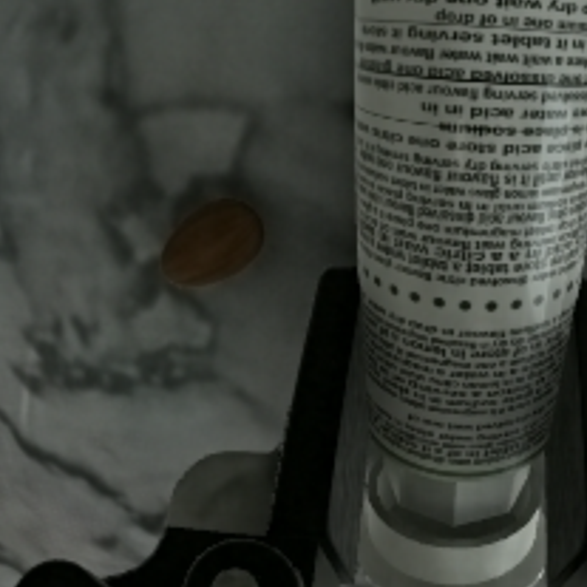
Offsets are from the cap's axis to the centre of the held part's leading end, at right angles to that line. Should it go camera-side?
Yes.

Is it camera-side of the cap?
No.

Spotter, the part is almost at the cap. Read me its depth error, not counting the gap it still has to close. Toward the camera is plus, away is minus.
-1.6 mm

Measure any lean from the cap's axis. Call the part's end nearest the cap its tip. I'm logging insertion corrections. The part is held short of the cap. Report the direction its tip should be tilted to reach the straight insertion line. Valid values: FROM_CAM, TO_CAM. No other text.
TO_CAM
